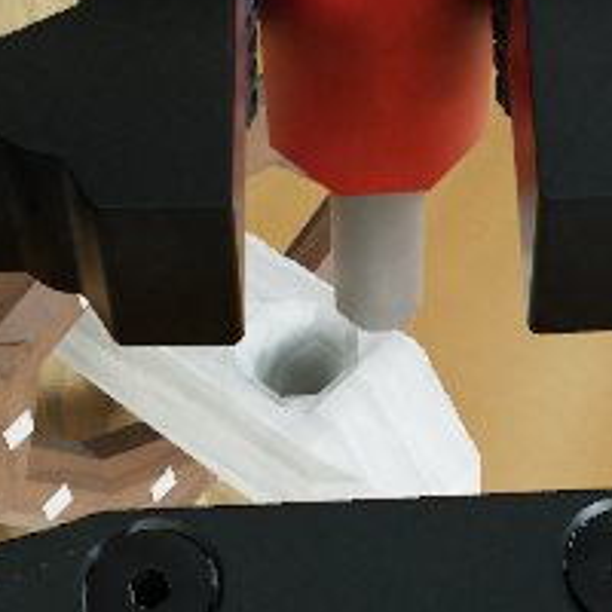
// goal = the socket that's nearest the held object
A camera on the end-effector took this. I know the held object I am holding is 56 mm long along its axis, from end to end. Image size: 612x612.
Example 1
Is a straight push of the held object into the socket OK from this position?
No. Tilt the held object's rear end 11.2° to the far side, pivoting on its leading end. Move the held object 0.61 cm left and 0.80 cm to the far side. Then push it straight in.
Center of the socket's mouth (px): [297, 349]
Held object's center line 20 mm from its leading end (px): [376, 168]
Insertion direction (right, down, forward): [0.01, 0.75, 0.66]
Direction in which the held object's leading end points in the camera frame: [-0.01, 0.61, 0.79]
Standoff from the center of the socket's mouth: 1.29 cm
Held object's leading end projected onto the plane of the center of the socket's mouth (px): [382, 428]
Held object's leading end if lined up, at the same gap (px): [287, 238]
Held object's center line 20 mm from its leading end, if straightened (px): [369, 119]
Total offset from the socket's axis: 1.00 cm
